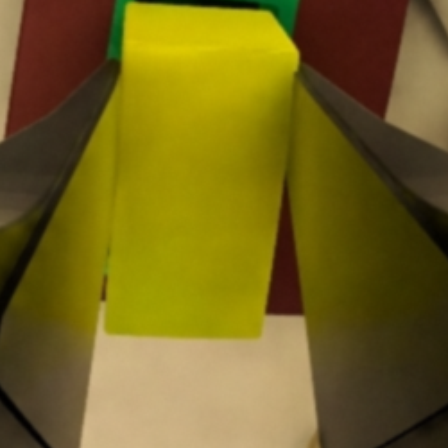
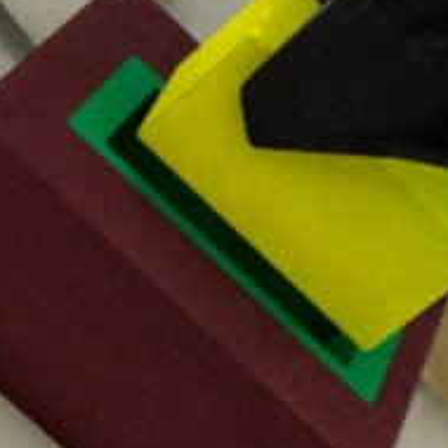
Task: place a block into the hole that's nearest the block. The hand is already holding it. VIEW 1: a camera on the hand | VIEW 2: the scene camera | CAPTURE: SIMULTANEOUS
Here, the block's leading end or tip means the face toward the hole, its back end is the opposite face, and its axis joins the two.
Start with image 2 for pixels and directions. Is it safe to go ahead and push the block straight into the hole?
Not yet. Swing the block's back end 4° up in the image and 3° farther from the camera, pivoting on its leading end. Twist it 5° clockwise, as seen from its back end. Move the block 0.5 mm up in the image. Then push it straight in.
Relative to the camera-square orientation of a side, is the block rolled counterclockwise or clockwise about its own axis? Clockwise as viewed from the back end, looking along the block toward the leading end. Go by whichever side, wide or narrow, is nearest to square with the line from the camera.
Counterclockwise
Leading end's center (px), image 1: (187, 141)
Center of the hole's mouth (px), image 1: (185, 130)
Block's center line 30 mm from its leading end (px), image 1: (197, 204)
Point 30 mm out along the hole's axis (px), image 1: (205, 182)
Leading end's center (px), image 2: (269, 209)
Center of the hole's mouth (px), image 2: (248, 224)
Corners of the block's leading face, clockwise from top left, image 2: (176, 66), (390, 273), (364, 355), (133, 136)
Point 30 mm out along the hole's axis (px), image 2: (356, 123)
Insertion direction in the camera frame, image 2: [-0.70, 0.64, 0.33]
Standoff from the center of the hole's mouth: 5.3 mm
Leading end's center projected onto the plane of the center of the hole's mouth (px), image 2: (250, 226)
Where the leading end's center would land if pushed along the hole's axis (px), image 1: (184, 133)
